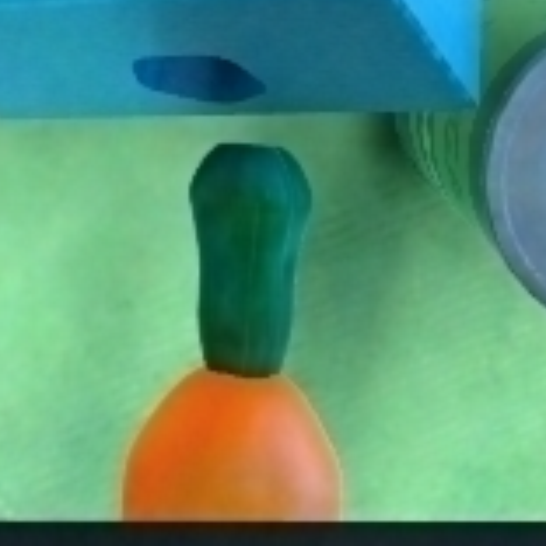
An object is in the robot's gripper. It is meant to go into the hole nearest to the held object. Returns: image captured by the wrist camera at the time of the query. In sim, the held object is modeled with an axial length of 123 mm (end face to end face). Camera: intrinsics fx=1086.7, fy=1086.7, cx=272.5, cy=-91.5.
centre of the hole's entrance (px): [199, 79]
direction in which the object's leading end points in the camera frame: [0.05, -0.97, 0.22]
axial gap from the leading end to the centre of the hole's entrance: 5.7 mm
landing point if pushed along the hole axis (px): [256, 104]
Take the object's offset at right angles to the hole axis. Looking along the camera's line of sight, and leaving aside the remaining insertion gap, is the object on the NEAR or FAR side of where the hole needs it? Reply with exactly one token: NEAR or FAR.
FAR
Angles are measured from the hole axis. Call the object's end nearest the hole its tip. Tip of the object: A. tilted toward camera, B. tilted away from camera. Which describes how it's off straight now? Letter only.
A
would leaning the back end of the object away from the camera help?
no
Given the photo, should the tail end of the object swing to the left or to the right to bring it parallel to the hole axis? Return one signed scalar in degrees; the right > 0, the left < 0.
-4.6
